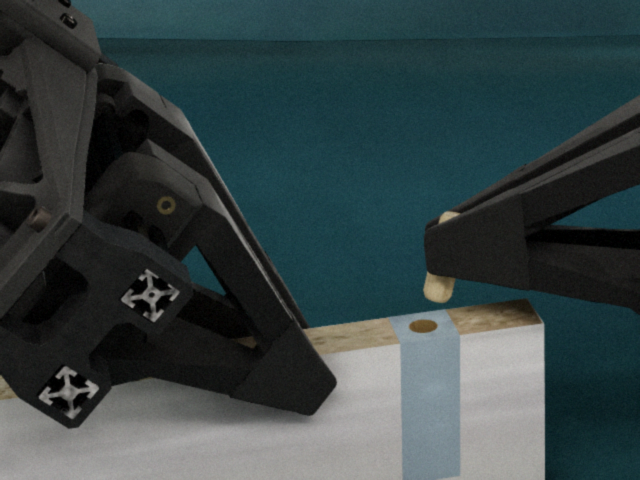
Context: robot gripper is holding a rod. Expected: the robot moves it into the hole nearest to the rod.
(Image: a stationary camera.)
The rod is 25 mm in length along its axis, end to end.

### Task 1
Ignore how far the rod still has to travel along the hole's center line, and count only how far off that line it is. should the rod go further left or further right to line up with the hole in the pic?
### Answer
further left
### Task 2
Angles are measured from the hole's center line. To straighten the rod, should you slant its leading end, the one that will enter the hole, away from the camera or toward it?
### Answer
away
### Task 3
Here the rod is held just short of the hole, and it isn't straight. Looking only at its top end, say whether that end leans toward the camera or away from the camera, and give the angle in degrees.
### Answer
Away from the camera, 8°
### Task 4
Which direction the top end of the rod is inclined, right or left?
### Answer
It is inclined to the right.
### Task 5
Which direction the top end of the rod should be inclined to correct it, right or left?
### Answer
It should be inclined to the left.
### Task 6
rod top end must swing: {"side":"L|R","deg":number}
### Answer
{"side":"L","deg":15}
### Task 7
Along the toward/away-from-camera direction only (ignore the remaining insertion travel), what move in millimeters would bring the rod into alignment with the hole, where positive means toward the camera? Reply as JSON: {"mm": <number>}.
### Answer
{"mm": 7}
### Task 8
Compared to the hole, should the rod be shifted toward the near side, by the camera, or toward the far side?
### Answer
Toward the near side, 7 mm.
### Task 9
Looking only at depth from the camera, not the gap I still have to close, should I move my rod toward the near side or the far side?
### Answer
Toward the near side.
